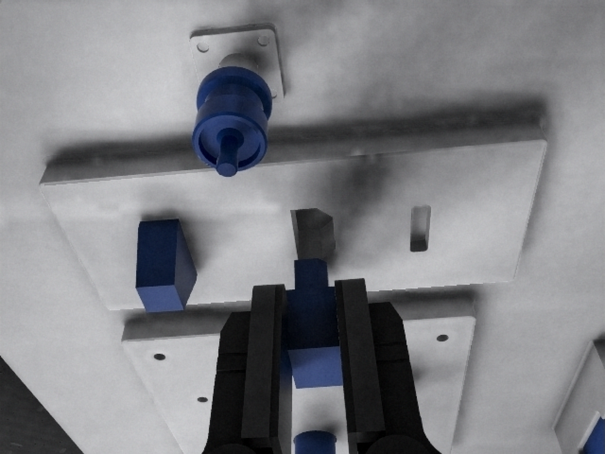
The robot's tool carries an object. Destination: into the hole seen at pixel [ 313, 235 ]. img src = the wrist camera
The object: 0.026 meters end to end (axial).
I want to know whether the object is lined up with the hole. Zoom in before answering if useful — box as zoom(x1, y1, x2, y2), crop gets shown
zoom(190, 150, 460, 420)
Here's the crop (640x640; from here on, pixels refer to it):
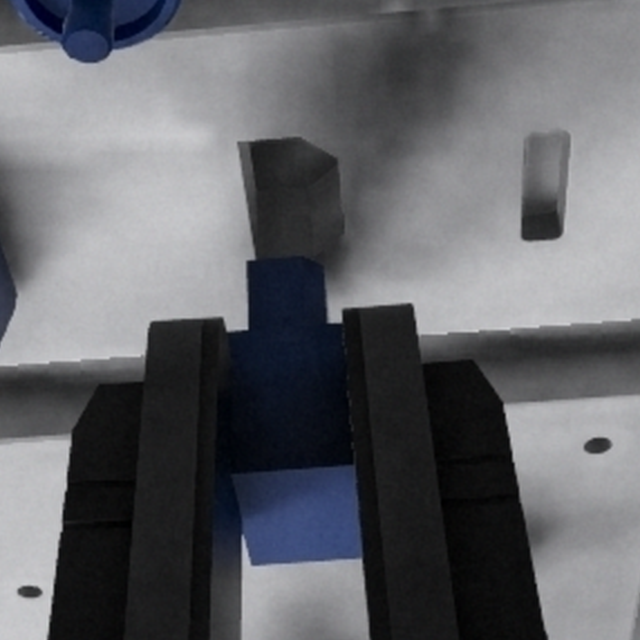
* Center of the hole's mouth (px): [292, 203]
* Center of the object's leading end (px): [291, 300]
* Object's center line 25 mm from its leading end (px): [301, 510]
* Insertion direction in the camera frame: [-0.01, -0.71, 0.70]
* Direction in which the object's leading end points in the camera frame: [-0.03, -0.78, 0.63]
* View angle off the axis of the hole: 46°

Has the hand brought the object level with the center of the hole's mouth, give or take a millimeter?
No
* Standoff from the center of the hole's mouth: 5 mm
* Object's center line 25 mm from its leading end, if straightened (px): [297, 498]
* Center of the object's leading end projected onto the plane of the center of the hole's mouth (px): [289, 266]

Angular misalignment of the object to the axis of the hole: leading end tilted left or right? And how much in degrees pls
Left, 1°

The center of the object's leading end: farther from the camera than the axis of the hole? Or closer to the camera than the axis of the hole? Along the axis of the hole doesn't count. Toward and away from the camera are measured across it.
Farther

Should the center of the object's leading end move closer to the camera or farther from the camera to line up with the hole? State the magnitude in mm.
Closer, 10 mm

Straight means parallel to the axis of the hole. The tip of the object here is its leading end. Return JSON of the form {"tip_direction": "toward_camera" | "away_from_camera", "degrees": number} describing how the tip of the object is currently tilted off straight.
{"tip_direction": "toward_camera", "degrees": 6}
